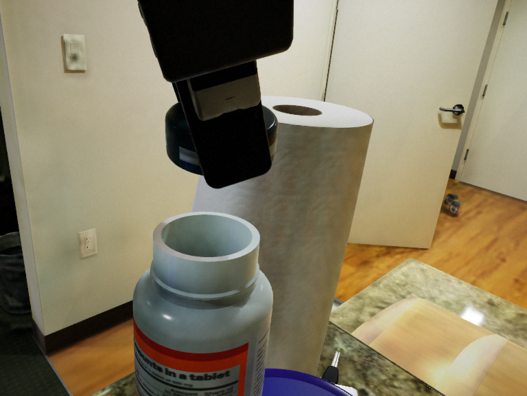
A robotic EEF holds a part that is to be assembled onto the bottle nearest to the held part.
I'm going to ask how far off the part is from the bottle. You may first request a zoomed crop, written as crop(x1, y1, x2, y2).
crop(110, 90, 300, 280)
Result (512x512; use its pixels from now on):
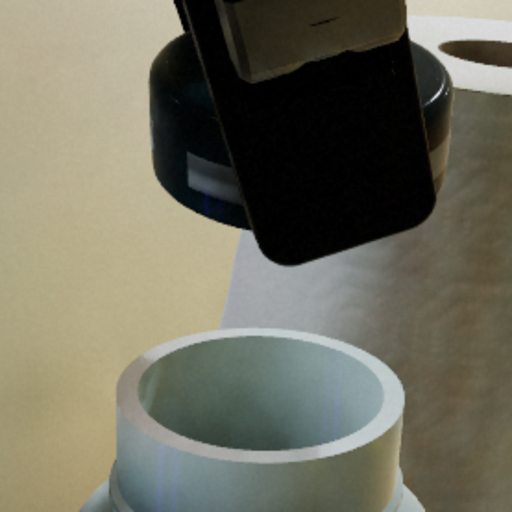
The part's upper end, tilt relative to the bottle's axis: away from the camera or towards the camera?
towards
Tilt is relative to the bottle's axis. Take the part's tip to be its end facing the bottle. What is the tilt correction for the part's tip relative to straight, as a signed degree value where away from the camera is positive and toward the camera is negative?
-11°
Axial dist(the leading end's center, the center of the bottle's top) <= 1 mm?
no
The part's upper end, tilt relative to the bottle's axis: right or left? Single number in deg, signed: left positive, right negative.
1
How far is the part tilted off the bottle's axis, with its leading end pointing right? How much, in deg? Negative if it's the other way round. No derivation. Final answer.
1
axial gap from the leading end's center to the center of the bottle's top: 24.4 mm
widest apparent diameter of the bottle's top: 290 px
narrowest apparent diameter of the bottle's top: 136 px
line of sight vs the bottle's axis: 62°
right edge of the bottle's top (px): (405, 392)
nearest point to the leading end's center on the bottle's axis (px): (270, 204)
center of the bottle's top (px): (262, 387)
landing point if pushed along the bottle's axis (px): (291, 329)
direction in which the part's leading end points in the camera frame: [-0.09, 0.83, 0.55]
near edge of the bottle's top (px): (257, 463)
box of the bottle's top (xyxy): [114, 327, 405, 463]
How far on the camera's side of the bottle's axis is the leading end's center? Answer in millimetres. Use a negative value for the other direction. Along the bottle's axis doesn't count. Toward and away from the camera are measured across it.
-18.0
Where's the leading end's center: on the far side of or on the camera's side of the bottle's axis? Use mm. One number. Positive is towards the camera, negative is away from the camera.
-18.0
